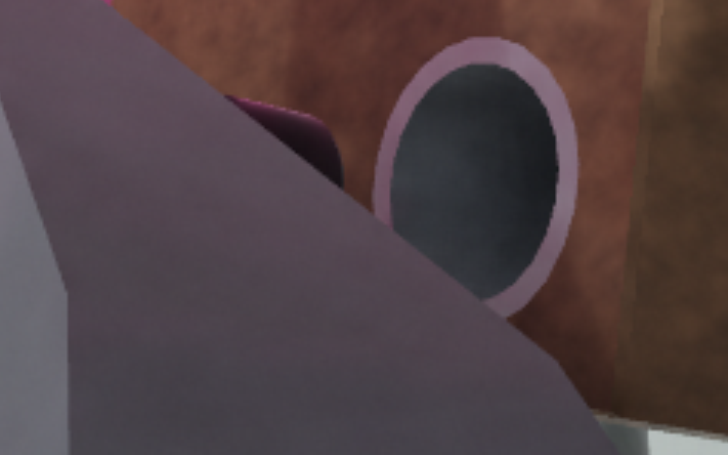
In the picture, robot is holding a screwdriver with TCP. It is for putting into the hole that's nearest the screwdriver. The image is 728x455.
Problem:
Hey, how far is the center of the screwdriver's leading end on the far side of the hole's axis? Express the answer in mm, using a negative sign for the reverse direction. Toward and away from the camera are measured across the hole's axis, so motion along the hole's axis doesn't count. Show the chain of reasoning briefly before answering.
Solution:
Leading end at (307, 191), hole at (471, 181)
Gap along the axis ≈ 10.2 mm
Pushed straight in, it lands at (467, 224)
Its miss has a component of 3.3 px closer to the camera
Scale that way ≈ 14.18 px/mm
Offset = 3.3 / 14.18 = 0.2 mm
Final answer: -0.2

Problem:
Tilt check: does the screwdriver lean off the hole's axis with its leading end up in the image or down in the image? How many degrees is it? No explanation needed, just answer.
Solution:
up, 1 degree

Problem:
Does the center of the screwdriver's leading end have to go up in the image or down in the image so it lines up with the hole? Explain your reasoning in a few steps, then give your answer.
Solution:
Leading end at (307, 191), hole at (471, 181)
Gap along the axis ≈ 10.2 mm
Pushed straight in, it lands at (467, 224)
Its miss has a component of 42.9 px down in the image
Scale that way ≈ 20.57 px/mm
Offset = 42.9 / 20.57 = 2.1 mm
Final answer: up

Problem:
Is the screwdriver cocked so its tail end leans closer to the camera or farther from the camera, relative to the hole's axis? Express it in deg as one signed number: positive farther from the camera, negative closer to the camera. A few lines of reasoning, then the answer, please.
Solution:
Leading end at (307, 191)
10 mm back along its center line: (124, 158)
If it were straight, that would be at (136, 156)
The difference has a component of 12.9 px farther from the camera
At about 12.87 px/mm, that's 12.9 / 12.87 = 1.0 mm
Its tail end leans asin(1.0 / 10) = 6° that way, so its leading end points closer to the camera
Final answer: 6

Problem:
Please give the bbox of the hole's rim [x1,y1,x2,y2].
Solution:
[389, 63, 558, 302]

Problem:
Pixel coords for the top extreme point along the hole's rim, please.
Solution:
(493, 61)

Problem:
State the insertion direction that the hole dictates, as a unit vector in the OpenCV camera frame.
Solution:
[0.83, 0.24, 0.50]

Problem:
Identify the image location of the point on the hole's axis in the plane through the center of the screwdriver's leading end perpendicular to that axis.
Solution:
(312, 147)
